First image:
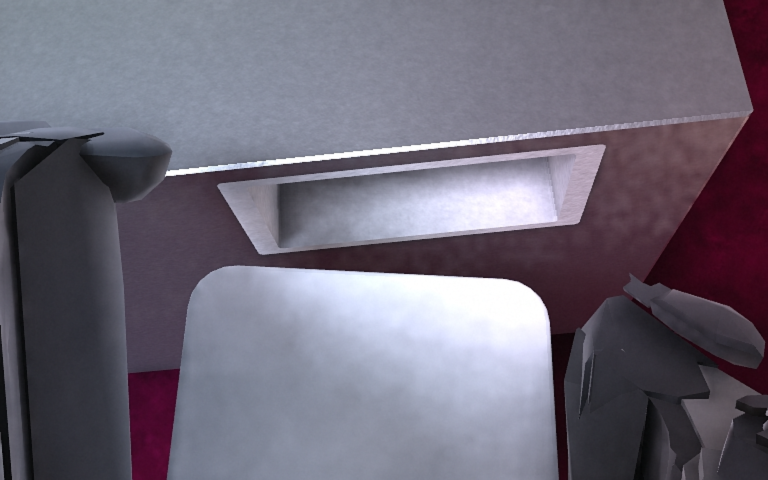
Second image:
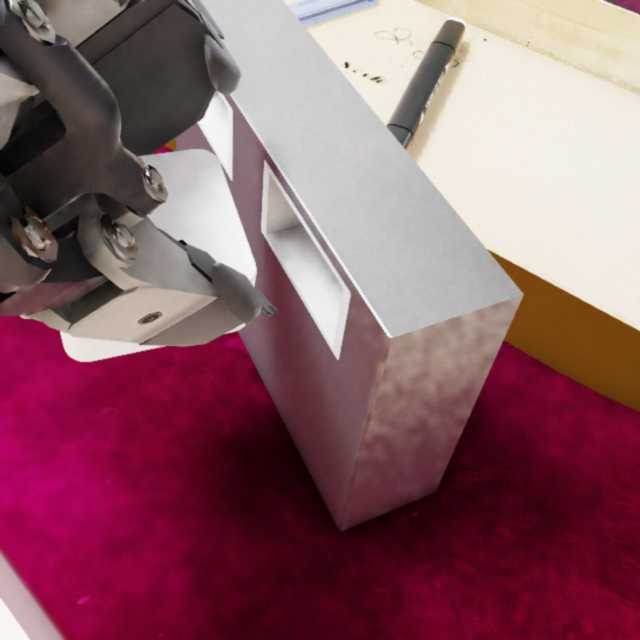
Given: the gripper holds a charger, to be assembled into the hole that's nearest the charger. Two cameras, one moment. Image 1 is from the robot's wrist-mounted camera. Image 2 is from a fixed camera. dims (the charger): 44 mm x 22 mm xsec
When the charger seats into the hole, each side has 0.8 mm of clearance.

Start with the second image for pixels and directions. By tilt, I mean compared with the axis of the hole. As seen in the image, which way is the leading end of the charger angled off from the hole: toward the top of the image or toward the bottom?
bottom

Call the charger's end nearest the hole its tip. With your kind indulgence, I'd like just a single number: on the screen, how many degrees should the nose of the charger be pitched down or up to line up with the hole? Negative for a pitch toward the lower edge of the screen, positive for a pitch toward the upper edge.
+5°

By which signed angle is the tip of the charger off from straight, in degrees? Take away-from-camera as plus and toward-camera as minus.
-3°

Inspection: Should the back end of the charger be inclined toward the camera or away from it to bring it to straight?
The back end should be inclined 3° toward the camera.

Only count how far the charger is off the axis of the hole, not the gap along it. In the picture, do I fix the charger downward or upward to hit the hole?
Fix it downward in the picture.

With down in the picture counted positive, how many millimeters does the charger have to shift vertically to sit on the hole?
10.1 mm
